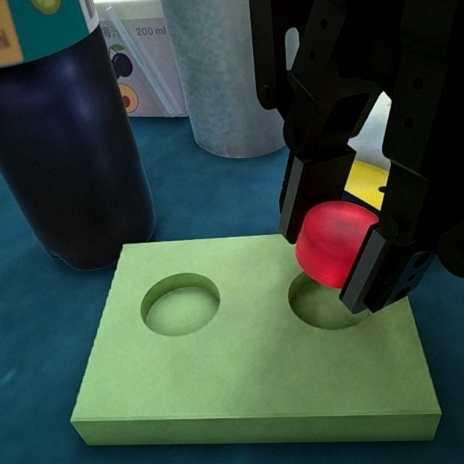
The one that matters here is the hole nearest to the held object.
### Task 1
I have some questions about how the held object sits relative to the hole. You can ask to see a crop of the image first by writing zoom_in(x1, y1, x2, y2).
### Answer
zoom_in(240, 200, 410, 370)
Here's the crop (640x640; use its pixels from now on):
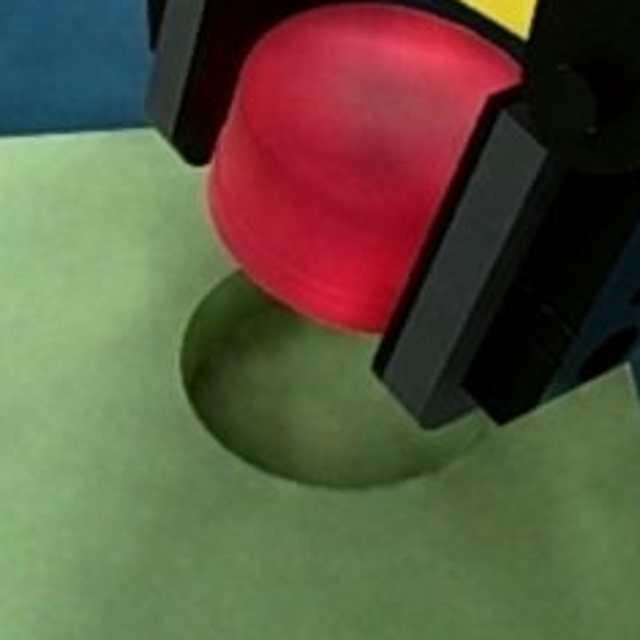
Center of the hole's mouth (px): [338, 358]
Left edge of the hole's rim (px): [180, 351]
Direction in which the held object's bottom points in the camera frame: [-0.11, 0.72, 0.69]
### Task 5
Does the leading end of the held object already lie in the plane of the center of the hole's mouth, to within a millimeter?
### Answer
No
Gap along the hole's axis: 17.6 mm
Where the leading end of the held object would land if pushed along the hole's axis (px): [358, 333]
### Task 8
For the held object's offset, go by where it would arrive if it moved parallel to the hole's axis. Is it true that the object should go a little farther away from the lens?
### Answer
No
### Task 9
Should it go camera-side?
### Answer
Yes.
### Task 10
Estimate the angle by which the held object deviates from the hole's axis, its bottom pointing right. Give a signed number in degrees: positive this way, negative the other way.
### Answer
-14
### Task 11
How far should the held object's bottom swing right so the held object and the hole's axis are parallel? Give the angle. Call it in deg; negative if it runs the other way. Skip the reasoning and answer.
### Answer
14
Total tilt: 14°
